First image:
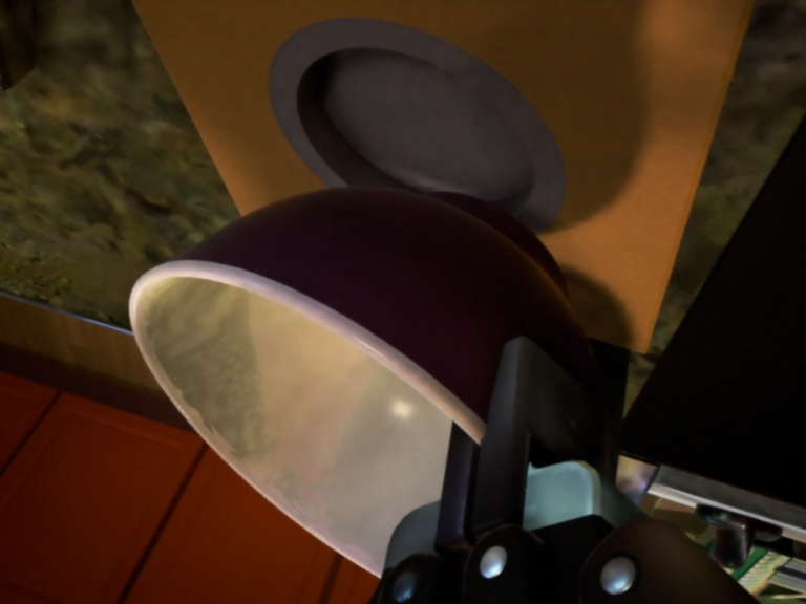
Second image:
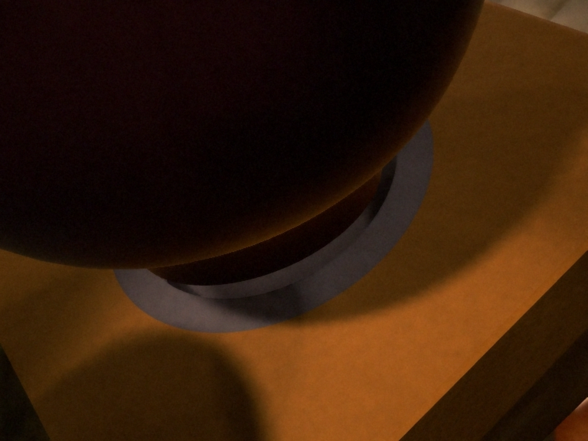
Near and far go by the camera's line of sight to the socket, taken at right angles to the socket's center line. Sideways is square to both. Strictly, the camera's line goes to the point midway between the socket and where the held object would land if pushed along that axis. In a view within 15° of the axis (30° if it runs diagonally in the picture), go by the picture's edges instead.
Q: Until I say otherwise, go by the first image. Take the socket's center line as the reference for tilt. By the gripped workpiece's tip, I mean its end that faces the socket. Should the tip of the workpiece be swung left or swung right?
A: It should be swung left.
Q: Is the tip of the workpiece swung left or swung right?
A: It's swung right.
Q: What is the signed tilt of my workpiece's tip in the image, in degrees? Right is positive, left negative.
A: 10°
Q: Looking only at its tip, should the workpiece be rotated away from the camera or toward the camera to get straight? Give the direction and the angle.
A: Toward the camera, 7°
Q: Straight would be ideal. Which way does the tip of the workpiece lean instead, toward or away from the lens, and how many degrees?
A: Away from the lens, 7°
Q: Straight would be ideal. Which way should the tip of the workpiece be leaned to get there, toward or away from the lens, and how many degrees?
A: Toward the lens, 7°
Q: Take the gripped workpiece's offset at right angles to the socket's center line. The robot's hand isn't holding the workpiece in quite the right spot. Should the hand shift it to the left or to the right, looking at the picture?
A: It should shift it to the left.
